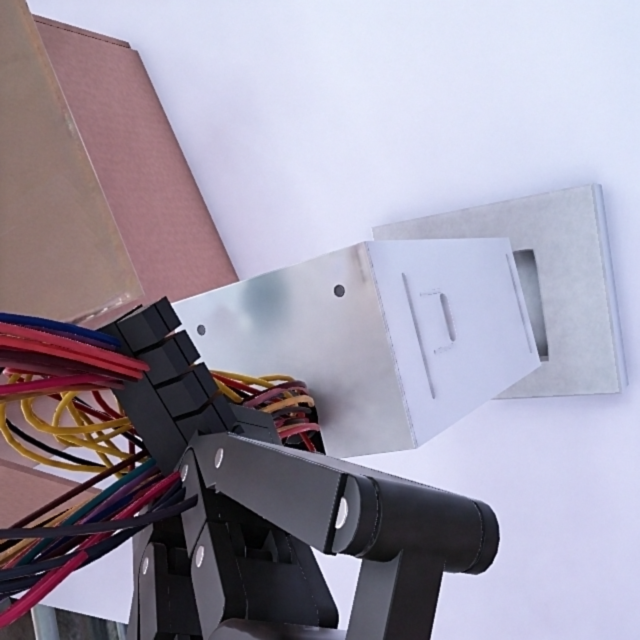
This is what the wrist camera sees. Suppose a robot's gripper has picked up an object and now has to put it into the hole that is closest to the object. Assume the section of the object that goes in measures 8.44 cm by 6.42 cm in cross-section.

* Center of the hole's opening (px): (470, 313)
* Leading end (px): (445, 319)
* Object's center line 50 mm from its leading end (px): (405, 331)
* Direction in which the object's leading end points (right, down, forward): [0.52, -0.11, 0.85]
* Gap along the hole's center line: 75.3 mm
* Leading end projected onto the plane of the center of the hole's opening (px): (490, 304)
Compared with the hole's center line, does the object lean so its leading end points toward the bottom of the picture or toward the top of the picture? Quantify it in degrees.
Down, 0.8°
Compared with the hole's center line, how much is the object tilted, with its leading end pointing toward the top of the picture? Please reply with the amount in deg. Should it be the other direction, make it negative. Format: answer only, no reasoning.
-0.8
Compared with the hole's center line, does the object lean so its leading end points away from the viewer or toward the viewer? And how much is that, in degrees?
Toward, 0.2°
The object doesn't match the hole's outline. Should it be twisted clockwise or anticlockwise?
clockwise
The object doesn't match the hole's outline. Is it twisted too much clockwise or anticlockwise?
anticlockwise
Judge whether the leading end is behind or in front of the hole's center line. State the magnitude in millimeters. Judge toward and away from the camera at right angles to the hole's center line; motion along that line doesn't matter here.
In front, 13.3 mm
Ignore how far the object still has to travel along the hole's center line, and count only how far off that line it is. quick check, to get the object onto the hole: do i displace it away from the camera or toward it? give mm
away from the camera, 13.3 mm
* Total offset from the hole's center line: 13.3 mm
